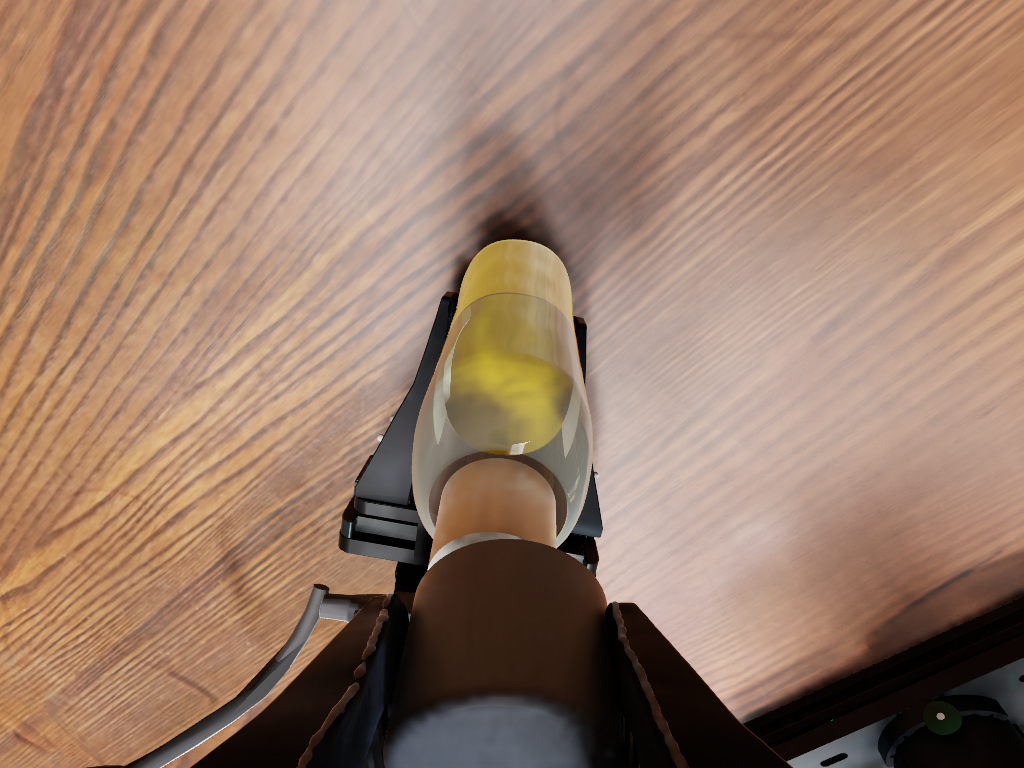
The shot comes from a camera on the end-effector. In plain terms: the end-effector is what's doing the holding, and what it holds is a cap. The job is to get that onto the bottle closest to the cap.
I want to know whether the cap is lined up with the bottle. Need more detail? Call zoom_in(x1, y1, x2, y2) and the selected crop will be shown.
zoom_in(260, 258, 770, 768)
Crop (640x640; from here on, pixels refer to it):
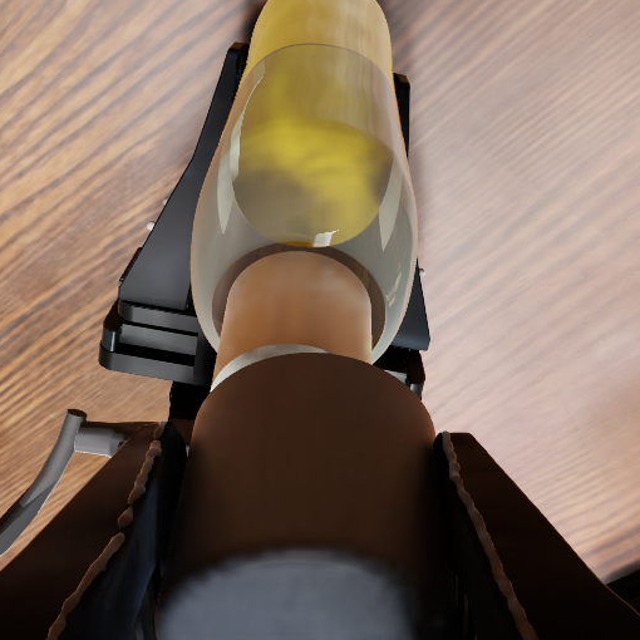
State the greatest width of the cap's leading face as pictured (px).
244 px
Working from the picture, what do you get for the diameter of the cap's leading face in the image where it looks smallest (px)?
176 px
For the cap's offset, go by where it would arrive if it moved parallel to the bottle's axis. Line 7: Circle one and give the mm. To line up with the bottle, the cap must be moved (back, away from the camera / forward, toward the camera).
Back, away from the camera, 11.3 mm
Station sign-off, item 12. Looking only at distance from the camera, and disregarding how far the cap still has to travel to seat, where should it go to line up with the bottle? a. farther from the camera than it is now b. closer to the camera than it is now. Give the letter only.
a
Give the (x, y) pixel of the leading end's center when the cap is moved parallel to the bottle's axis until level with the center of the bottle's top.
x=318, y=359
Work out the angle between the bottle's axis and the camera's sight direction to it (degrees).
45 degrees
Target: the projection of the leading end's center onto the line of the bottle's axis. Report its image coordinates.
x=282, y=503
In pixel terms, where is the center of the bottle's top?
x=290, y=412
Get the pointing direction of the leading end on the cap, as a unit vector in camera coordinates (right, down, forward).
[0.03, -0.45, 0.89]
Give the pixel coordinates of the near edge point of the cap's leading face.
x=321, y=352
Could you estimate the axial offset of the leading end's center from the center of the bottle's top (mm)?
16.9 mm
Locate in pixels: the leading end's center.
x=314, y=447
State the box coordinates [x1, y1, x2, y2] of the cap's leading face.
[193, 352, 436, 529]
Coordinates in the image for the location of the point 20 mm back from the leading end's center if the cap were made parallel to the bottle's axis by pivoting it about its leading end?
x=307, y=592
